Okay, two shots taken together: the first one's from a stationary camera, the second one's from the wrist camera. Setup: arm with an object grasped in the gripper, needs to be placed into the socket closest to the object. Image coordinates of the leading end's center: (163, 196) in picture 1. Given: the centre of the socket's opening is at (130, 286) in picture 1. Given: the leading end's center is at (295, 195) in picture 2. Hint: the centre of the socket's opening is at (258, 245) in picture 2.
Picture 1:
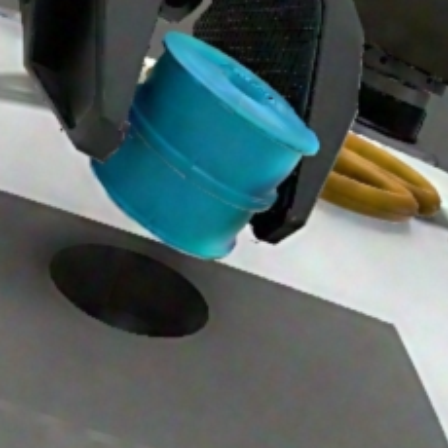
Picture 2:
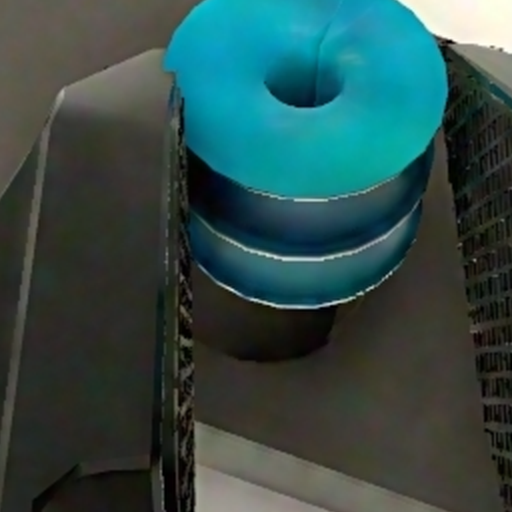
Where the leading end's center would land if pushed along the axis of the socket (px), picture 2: (258, 246)
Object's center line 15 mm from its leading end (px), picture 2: (303, 85)
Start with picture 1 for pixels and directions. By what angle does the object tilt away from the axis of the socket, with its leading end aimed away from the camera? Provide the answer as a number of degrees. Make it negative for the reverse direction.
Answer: 6
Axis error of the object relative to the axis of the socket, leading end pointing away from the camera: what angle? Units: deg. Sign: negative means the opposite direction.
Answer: 6
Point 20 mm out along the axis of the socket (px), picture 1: (183, 140)
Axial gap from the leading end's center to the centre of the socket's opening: 13 mm
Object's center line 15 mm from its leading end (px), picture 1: (238, 96)
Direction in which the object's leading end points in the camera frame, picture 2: [0.00, 0.62, 0.78]
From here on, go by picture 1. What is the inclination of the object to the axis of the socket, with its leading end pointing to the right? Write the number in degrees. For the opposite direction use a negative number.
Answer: -16
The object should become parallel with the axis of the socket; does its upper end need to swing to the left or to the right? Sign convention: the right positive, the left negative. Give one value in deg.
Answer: -16
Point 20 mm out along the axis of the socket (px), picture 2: (320, 162)
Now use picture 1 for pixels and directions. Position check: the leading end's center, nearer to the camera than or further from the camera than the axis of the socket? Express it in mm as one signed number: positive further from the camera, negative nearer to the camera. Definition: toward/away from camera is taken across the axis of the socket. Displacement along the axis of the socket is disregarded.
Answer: 0
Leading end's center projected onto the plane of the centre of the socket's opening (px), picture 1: (130, 286)
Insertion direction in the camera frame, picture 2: [-0.22, 0.45, 0.86]
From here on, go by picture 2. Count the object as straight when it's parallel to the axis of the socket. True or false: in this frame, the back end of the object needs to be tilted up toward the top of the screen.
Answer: False
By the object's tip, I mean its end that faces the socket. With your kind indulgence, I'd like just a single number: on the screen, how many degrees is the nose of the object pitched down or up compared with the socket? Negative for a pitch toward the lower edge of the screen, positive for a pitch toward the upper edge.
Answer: -11°
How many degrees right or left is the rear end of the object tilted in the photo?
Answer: 13° left.
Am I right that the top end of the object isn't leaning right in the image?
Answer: Yes
